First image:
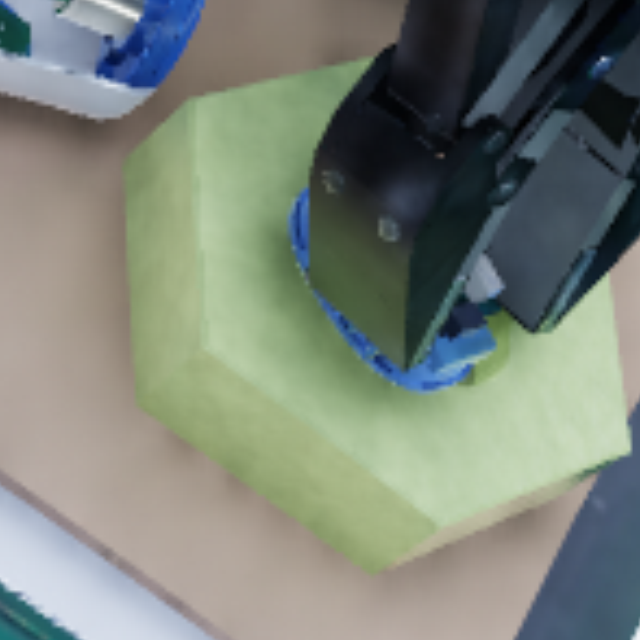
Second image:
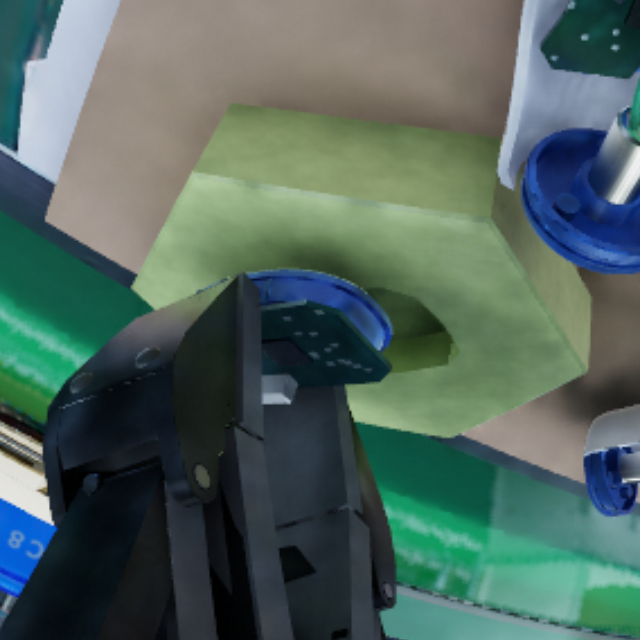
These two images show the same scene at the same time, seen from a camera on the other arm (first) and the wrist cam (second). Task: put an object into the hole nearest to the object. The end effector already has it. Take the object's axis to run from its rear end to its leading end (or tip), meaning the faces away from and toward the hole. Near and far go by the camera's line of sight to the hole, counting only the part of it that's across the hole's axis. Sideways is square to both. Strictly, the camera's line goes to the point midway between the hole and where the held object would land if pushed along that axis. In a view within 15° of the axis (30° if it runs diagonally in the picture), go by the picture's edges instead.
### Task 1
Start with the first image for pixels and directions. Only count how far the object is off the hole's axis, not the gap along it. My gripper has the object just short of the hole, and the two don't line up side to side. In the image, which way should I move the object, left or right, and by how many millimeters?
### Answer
Right, 2 mm

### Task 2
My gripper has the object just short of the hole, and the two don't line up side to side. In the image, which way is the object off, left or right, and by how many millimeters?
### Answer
Left, 2 mm

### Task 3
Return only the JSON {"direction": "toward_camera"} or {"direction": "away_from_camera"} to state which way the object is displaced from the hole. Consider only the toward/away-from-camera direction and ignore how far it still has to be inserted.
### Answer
{"direction": "toward_camera"}

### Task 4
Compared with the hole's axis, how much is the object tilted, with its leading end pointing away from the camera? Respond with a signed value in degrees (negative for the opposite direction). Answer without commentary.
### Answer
0.5
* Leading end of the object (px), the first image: (376, 292)
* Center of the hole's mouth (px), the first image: (419, 274)
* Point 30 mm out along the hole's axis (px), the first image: (524, 197)
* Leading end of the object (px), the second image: (288, 311)
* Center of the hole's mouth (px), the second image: (345, 337)
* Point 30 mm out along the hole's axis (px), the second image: (311, 451)
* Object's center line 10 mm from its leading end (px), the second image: (274, 349)
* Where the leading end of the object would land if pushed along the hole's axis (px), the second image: (294, 294)
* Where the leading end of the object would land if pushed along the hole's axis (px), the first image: (360, 304)

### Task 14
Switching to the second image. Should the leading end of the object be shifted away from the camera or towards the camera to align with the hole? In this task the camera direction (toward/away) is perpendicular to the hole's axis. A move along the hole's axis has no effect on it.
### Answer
Away

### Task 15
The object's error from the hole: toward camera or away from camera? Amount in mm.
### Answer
Toward camera, 12 mm.
